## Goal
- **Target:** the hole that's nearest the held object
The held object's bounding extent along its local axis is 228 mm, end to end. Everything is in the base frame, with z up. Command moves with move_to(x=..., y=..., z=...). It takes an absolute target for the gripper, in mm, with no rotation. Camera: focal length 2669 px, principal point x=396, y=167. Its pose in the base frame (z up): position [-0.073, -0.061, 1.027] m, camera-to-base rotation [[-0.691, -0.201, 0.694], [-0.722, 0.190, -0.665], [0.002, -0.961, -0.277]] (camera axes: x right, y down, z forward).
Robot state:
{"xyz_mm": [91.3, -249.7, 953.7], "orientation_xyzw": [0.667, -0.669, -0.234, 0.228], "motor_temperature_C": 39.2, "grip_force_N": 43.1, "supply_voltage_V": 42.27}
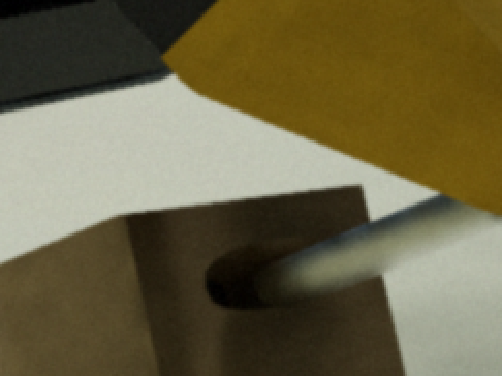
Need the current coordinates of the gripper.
[91.3, -249.7, 953.7]
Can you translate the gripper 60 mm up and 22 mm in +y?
move_to(x=91.3, y=-227.7, z=1013.7)
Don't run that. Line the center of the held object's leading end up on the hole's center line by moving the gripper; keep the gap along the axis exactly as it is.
move_to(x=92.1, y=-249.9, z=955.3)
